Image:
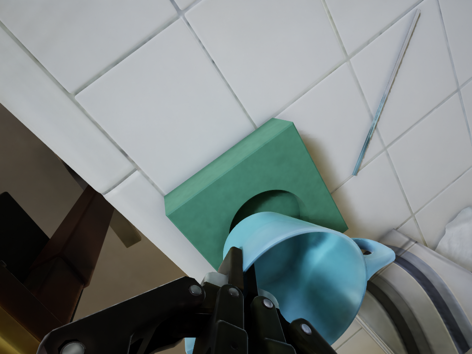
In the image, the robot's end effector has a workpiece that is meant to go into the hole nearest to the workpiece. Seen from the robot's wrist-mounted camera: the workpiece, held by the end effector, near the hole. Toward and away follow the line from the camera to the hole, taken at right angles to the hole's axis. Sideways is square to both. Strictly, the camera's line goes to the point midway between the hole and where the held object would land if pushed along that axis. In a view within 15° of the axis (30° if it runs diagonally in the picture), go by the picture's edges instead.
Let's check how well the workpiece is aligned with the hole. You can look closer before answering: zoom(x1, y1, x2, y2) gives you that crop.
zoom(150, 120, 370, 340)
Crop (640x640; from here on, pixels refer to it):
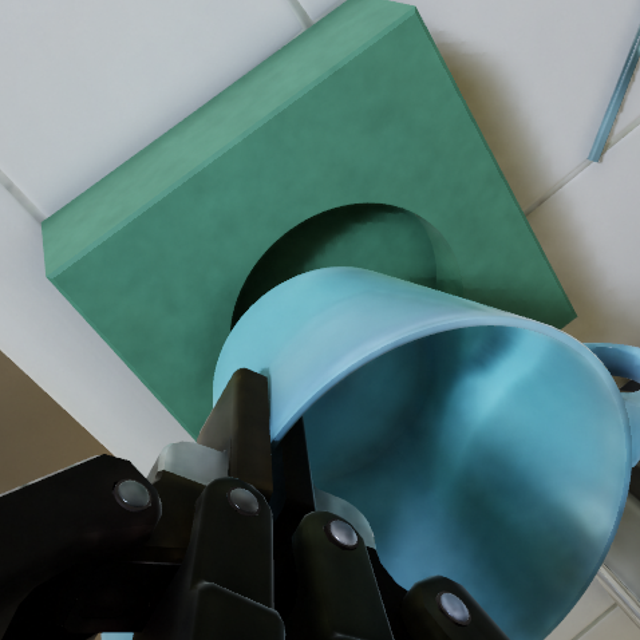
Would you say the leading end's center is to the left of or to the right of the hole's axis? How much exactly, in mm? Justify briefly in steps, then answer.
Leading end at (323, 371), hole at (351, 321)
Gap along the axis ≈ 15.1 mm
Pushed straight in, it lands at (304, 345)
Its miss has a component of 51.7 px left
Scale that way ≈ 3.26 px/mm
Offset = 51.7 / 3.26 = 15.9 mm
Answer: 15.9 mm left
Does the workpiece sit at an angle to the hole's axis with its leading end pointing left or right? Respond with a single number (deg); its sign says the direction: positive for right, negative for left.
-2
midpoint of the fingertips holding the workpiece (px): (248, 414)
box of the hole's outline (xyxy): [230, 203, 463, 428]
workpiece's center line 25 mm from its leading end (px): (360, 420)
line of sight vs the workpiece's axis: 38°
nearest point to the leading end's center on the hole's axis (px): (372, 345)
